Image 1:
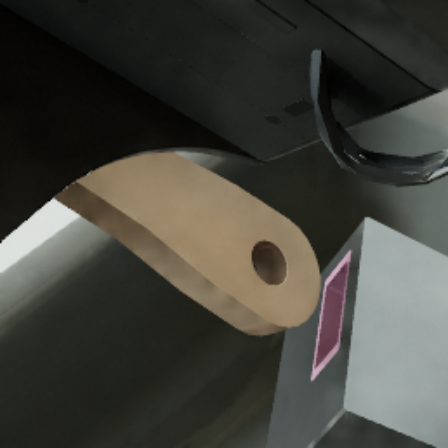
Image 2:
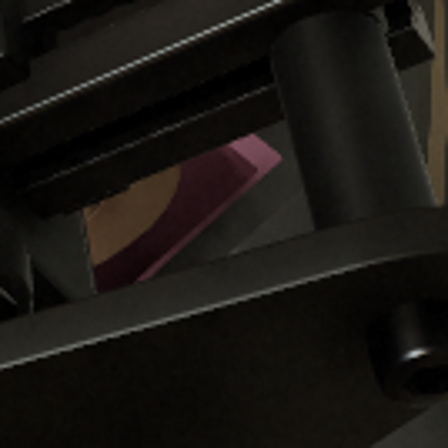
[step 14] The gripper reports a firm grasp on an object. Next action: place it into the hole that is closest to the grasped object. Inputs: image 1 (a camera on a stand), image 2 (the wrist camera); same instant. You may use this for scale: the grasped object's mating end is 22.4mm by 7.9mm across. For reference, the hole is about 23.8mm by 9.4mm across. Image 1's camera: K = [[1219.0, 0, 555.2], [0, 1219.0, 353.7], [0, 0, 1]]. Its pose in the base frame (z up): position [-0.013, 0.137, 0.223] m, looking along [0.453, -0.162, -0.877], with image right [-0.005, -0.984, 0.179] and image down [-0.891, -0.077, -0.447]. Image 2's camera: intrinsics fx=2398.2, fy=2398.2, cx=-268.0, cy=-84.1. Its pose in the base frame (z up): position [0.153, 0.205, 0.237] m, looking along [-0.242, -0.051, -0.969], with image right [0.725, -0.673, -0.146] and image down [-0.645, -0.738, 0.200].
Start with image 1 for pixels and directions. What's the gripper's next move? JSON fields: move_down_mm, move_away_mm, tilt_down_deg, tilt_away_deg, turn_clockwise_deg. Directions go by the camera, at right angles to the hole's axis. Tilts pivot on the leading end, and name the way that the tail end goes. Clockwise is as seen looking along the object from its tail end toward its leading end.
{"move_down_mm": 0.2, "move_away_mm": 4.4, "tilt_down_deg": 7, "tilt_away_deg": 21, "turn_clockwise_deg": -16}
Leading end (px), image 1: [305, 300]
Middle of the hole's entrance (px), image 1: [331, 313]
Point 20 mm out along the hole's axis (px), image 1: [239, 272]
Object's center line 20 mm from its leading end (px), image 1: [229, 251]
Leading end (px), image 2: [103, 219]
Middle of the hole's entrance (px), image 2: [146, 228]
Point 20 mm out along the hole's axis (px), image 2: [47, 101]
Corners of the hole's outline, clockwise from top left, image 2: [35, 285], [210, 130], [260, 170], [79, 330]
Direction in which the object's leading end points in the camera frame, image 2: [0.53, 0.39, 0.75]
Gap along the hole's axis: 7.1 mm
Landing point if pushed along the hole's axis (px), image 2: [138, 263]
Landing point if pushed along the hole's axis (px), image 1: [337, 315]
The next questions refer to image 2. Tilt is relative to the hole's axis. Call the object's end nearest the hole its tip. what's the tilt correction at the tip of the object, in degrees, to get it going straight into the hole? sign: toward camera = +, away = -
+21°
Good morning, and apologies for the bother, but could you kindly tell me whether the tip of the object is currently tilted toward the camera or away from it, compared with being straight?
Away
